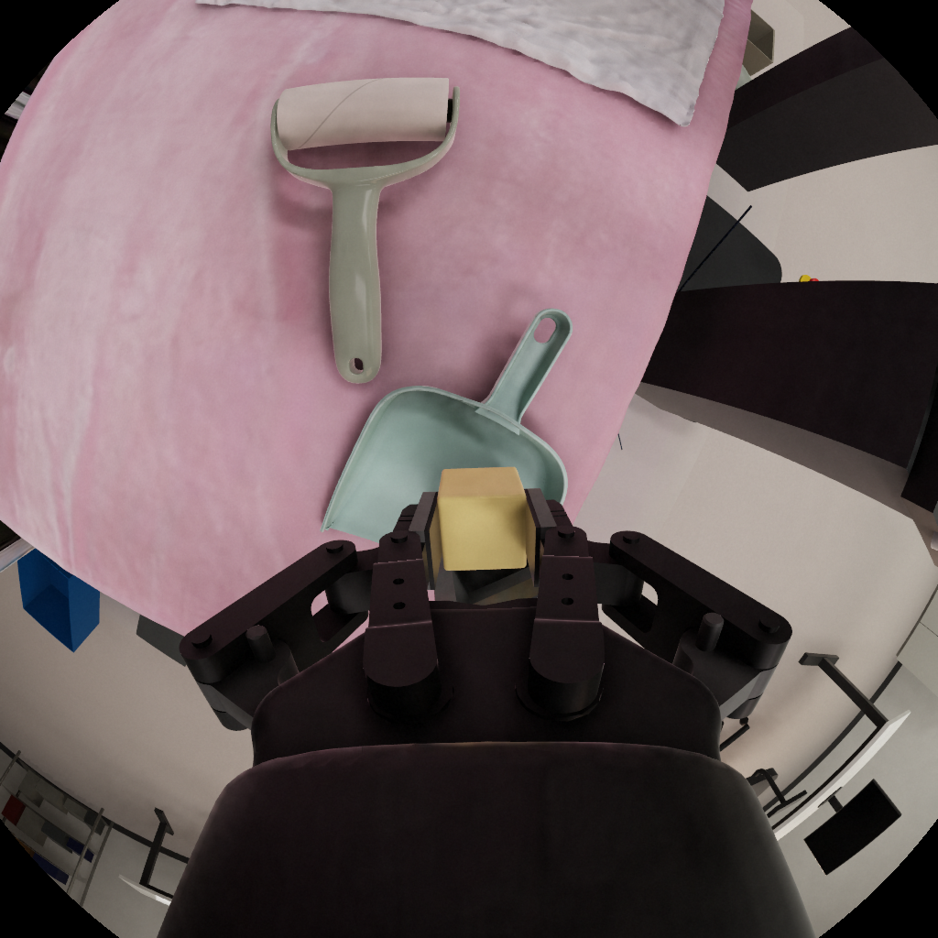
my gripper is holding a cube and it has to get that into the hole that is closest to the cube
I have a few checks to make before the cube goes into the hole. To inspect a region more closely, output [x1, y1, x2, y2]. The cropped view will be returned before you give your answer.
[390, 440, 600, 650]
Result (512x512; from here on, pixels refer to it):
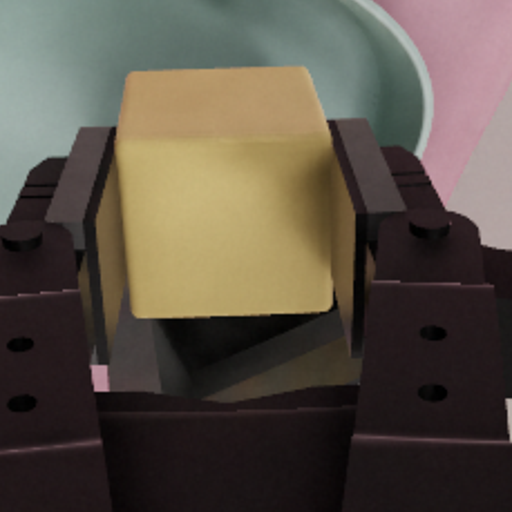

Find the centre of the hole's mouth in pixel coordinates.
(242, 318)

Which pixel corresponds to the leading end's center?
(228, 268)

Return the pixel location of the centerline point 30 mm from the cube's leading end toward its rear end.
(223, 106)

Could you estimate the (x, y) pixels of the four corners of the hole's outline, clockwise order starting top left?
(148, 306), (308, 232), (355, 330), (164, 416)

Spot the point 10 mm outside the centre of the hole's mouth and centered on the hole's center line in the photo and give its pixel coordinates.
(219, 276)

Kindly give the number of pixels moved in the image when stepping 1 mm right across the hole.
5.6

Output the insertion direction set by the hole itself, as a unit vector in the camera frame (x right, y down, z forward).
[0.42, 0.85, 0.32]

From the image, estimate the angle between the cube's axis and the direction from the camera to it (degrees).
60 degrees

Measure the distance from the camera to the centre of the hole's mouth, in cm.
17.8 cm

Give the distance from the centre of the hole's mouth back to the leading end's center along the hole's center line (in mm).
11.2 mm

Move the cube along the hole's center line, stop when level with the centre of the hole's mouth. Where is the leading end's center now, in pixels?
(254, 316)

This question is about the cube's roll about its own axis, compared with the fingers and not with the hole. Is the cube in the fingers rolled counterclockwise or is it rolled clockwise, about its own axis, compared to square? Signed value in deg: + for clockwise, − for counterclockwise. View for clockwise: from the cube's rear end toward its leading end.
-1

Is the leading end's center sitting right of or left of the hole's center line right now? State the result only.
Right

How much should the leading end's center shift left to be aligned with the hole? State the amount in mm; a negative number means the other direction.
2.1

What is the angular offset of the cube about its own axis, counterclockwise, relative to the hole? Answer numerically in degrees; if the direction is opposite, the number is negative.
-7

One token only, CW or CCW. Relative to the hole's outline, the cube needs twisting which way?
CCW

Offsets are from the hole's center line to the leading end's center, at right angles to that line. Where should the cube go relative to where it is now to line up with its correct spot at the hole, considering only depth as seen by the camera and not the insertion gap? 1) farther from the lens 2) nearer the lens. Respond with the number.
1

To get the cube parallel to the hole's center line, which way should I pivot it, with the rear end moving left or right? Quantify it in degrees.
Left, 22 degrees

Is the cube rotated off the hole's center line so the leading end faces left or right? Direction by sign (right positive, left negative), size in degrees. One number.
-22

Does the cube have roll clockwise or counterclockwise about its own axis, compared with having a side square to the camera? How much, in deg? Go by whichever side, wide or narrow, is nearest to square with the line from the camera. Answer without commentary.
Counterclockwise, 1 degree
